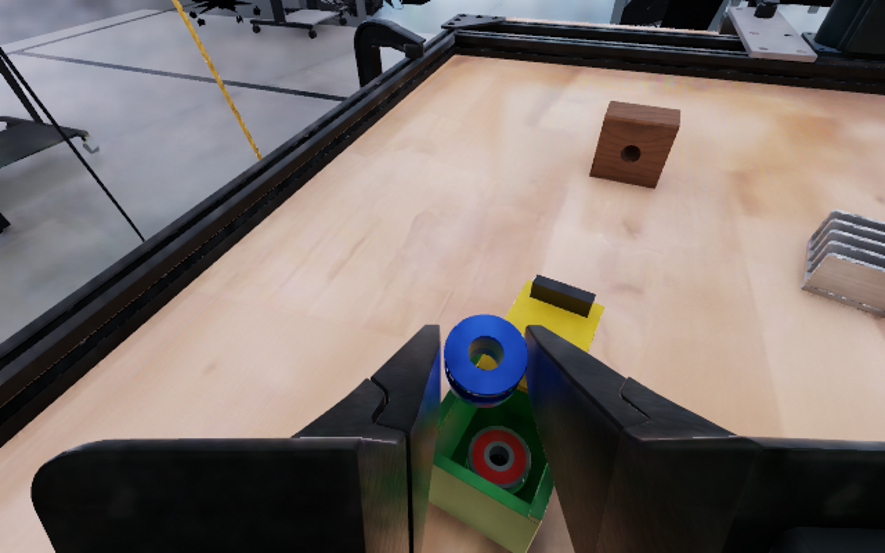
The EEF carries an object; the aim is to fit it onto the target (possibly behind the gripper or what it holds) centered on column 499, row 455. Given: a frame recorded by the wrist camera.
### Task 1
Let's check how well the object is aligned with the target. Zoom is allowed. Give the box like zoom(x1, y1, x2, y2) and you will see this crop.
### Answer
zoom(330, 263, 620, 553)
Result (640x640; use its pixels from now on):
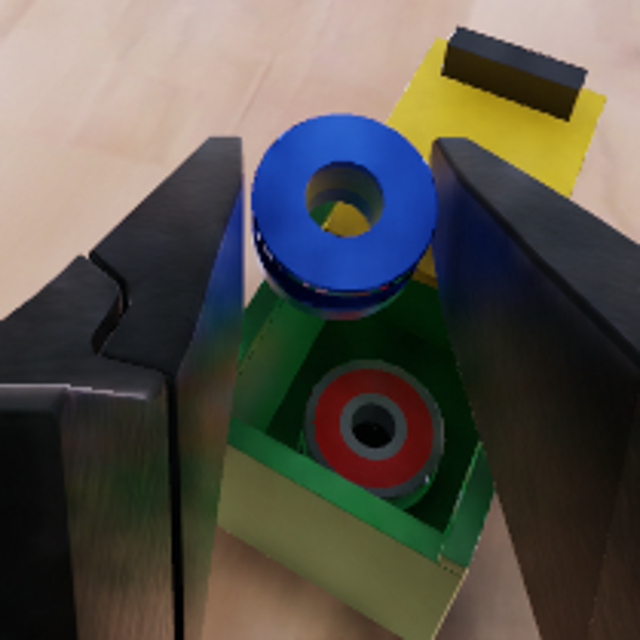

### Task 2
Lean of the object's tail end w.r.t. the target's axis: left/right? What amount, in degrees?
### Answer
3° right

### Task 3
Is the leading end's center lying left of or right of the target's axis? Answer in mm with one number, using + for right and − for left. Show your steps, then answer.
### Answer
Leading end at (335, 235), target at (373, 425)
Gap along the axis ≈ 29.9 mm
Pushed straight on, it lands at (325, 352)
Its miss has a component of 57.4 px left
Scale that way ≈ 7.32 px/mm
Offset = 57.4 / 7.32 = 7.8 mm
Final answer: -7.8

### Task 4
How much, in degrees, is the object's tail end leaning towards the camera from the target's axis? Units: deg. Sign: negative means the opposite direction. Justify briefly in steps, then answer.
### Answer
Leading end at (335, 235)
10 mm back along its center line: (341, 209)
If it were straight, that would be at (340, 185)
The difference has a component of 21.0 px closer to the camera
At about 7.35 px/mm, that's 21.0 / 7.35 = 2.9 mm
Its tail end leans asin(2.9 / 10) = 17° that way, so its leading end points farther from the camera
Final answer: 17

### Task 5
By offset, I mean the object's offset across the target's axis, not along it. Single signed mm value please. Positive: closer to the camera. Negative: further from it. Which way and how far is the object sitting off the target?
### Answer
-8.9
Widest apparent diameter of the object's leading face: 169 px
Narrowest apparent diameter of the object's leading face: 161 px
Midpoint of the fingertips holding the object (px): (334, 173)
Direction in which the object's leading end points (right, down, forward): [0.02, 0.49, 0.87]
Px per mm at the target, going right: 7.6
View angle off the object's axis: 17°
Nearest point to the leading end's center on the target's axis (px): (394, 314)
